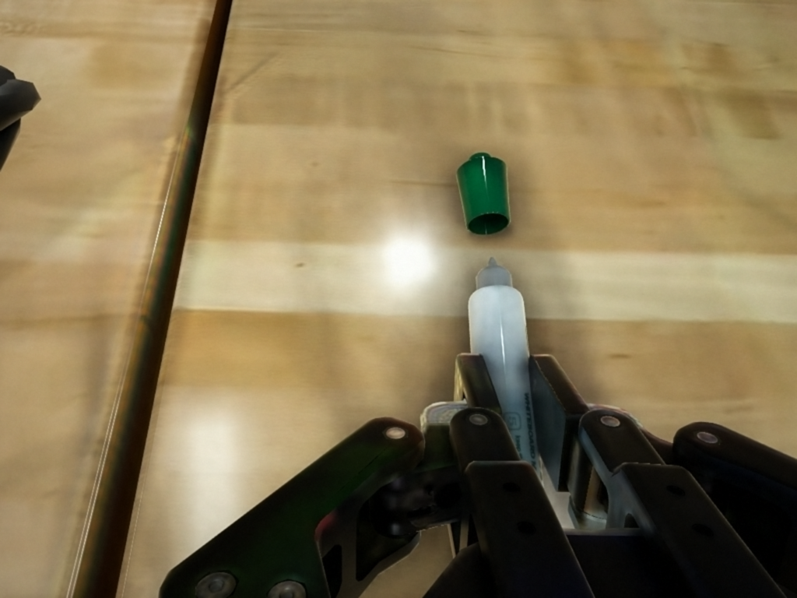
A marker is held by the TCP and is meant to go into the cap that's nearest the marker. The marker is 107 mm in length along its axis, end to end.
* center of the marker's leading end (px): (491, 257)
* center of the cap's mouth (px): (488, 224)
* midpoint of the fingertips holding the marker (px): (501, 383)
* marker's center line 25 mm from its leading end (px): (497, 324)
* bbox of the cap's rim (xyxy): [468, 213, 508, 234]
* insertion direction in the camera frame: [-0.05, -0.92, 0.40]
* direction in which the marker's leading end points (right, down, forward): [0.01, -0.88, 0.48]
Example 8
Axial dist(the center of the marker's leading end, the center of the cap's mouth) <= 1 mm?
no
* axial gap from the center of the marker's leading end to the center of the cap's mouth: 12.0 mm
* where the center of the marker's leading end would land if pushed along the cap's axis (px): (487, 227)
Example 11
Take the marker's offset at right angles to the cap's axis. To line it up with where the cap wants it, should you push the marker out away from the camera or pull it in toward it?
Pull in
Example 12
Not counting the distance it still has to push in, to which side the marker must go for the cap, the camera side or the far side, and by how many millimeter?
To the camera side, 2.2 mm.
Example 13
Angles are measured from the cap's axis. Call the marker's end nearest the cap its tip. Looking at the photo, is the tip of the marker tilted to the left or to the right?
To the right.
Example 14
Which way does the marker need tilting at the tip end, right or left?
Left
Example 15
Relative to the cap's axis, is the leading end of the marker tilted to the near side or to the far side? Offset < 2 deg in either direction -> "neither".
far side
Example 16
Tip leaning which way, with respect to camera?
Away from the camera.
